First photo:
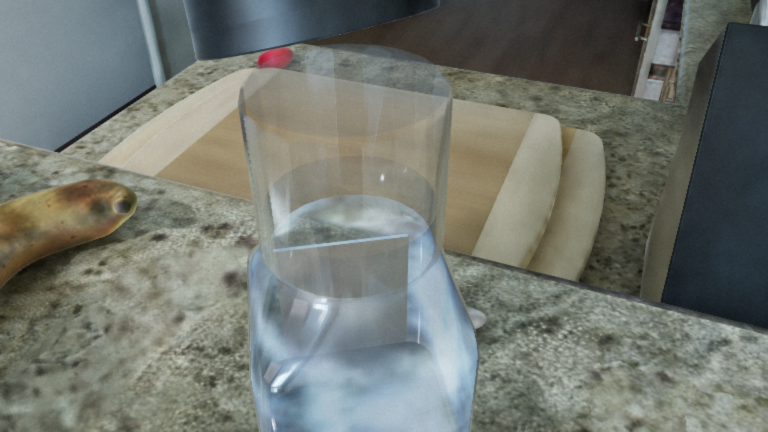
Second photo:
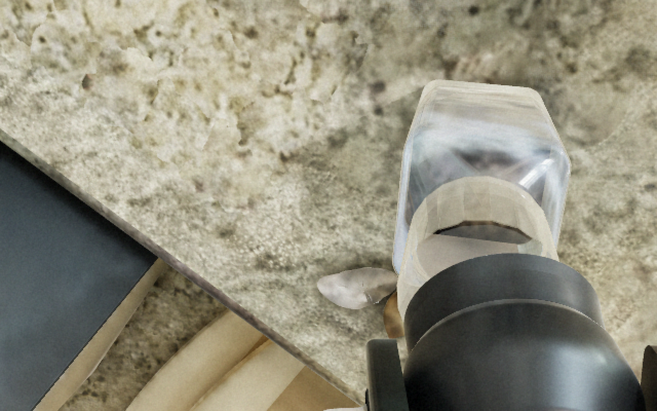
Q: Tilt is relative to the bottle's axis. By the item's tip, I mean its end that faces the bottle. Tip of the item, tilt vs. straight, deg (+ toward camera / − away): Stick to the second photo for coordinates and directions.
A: 20°
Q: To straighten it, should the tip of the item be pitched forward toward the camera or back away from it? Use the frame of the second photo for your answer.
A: The tip should be pitched back away from the camera.
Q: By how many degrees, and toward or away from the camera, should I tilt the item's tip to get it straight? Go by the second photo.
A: 20 degrees, away from the camera.
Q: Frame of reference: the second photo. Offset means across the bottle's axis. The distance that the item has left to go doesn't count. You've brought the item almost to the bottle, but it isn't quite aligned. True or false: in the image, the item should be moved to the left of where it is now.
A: True
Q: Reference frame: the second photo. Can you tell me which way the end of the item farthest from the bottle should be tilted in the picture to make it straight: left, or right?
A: Left
